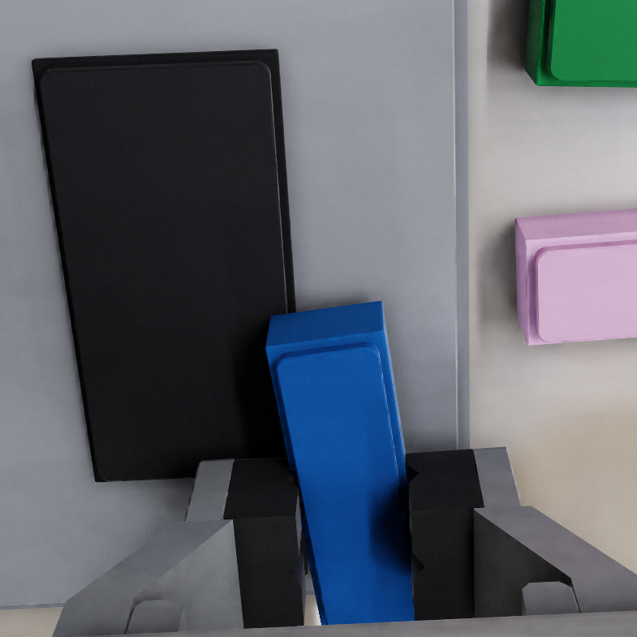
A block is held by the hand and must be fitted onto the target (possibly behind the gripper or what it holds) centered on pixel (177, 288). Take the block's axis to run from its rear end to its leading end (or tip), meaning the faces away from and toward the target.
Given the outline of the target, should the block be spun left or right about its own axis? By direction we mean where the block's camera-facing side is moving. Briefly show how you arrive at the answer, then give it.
Across its leading end, its midline runs from (298, 461) to (404, 447)
Matched to the target, that would run from (298, 456) to (405, 451)
So it's rolled about 6° left
=> right

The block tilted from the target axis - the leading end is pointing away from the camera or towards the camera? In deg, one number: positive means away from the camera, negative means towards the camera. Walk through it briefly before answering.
If it were straight, the block would be seen about 32° from end-on
It's seen about 32° from end-on
Its rear end leans 32 - 32 = 0°
=> 0

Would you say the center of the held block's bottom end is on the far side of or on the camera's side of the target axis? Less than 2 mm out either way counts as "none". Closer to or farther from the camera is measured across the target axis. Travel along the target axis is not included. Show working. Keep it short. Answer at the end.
Leading end at (351, 454), target at (177, 288)
Gap along the axis ≈ 0.3 mm
Pushed straight on, it lands at (351, 453)
Its miss has a component of 140.9 px away from the camera
Scale that way ≈ 6.2 px/mm
Offset = 140.9 / 6.2 = 22.7 mm
=> far side

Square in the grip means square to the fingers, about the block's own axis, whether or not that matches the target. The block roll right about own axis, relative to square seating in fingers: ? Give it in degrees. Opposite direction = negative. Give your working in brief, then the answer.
Across its leading end, its midline runs from (298, 461) to (404, 447)
Square in the fingers, that would run from (298, 456) to (405, 451)
So it's rolled about 6° left
=> -6

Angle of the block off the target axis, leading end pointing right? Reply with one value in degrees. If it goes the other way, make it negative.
0

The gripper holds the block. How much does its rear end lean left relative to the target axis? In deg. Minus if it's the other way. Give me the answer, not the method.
0

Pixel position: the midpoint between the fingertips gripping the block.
(356, 489)

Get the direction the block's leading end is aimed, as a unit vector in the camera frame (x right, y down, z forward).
[-0.02, -0.37, 0.93]
